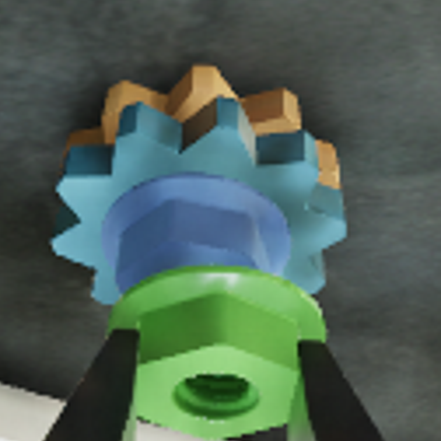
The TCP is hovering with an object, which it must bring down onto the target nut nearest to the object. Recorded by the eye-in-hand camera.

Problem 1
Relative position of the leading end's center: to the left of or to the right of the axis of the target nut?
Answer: Right
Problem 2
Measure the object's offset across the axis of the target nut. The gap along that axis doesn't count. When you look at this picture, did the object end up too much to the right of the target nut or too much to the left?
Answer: right
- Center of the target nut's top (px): [193, 293]
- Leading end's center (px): [216, 332]
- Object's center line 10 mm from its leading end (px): [216, 385]
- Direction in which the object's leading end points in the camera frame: [-0.04, -0.52, 0.85]
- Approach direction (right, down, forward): [-0.03, -0.52, 0.86]
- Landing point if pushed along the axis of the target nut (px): [217, 283]
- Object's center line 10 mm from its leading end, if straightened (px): [215, 385]
